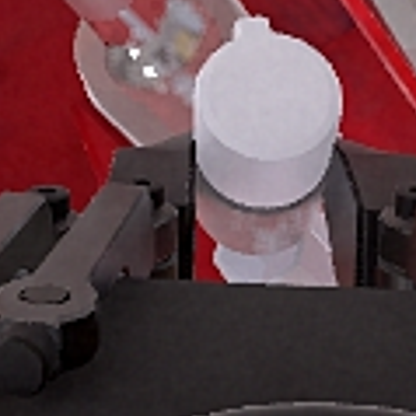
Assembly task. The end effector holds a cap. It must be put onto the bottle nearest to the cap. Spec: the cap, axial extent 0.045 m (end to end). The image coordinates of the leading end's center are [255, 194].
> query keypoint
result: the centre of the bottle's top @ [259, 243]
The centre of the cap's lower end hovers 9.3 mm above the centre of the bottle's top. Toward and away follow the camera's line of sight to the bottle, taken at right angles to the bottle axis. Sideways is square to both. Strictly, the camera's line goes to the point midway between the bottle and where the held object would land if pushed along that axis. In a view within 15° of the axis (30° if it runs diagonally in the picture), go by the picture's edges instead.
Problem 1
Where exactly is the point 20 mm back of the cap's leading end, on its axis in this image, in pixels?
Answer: [260, 153]
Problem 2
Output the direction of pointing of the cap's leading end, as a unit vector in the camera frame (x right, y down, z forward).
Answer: [0.04, 0.51, 0.86]
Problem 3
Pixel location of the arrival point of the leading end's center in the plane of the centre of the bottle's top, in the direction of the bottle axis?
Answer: [275, 215]
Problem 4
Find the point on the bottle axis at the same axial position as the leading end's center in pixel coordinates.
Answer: [239, 223]
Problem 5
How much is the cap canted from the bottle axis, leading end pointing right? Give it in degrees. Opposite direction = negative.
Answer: -16
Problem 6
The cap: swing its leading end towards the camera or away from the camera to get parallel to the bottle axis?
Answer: towards
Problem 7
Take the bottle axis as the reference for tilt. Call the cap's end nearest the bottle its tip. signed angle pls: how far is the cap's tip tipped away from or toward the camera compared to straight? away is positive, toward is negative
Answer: +23°
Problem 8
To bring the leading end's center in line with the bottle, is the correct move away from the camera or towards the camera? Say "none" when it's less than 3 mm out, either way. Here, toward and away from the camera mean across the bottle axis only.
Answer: none
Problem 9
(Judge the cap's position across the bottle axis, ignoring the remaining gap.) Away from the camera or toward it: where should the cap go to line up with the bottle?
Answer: Toward it
